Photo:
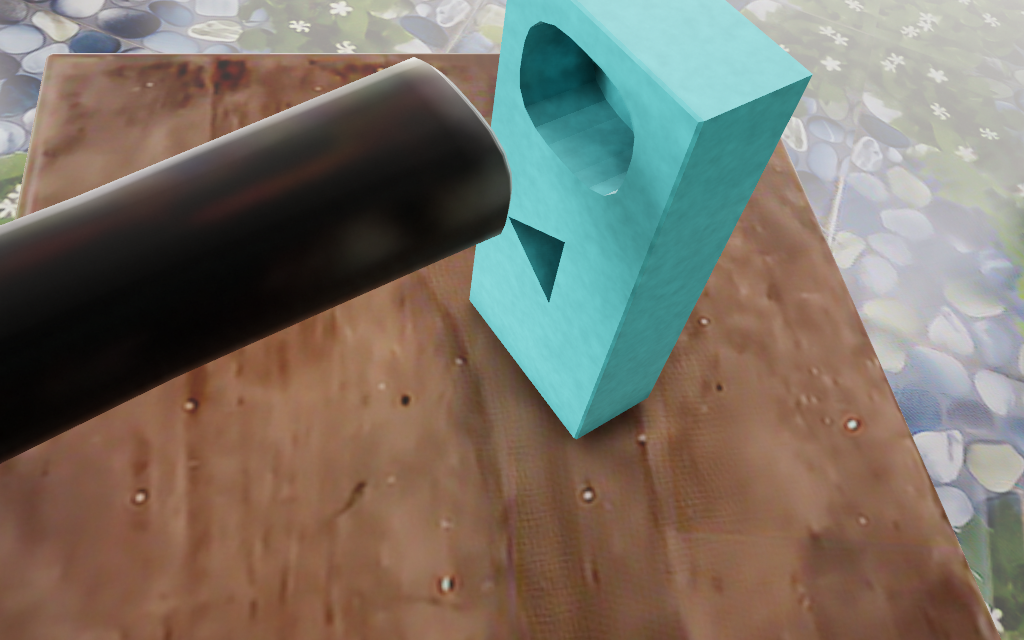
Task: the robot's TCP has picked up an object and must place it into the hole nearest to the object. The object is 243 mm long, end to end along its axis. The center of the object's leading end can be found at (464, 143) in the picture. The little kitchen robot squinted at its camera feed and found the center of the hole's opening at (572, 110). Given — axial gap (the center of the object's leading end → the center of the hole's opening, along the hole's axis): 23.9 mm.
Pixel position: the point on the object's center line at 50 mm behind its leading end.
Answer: (143, 281)

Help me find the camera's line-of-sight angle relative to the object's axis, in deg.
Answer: 66°

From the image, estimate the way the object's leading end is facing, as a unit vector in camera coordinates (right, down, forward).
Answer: [0.82, -0.44, 0.37]

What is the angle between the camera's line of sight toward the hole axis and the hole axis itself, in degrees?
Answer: 57°

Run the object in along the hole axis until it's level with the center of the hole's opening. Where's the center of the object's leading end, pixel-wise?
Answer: (587, 95)

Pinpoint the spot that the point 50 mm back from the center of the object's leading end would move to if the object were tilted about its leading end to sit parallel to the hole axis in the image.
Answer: (137, 269)

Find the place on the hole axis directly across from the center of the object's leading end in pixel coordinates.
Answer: (453, 156)

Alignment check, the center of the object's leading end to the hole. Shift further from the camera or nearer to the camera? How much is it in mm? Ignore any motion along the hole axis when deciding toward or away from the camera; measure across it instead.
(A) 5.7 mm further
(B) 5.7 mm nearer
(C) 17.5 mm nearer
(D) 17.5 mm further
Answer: A

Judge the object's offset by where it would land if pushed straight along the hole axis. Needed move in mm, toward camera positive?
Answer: -5.7 mm

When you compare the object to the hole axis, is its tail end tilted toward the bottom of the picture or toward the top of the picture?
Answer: down

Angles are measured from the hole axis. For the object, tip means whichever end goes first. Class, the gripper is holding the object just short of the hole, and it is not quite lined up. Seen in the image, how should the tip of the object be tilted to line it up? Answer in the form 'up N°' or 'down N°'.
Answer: down 2°
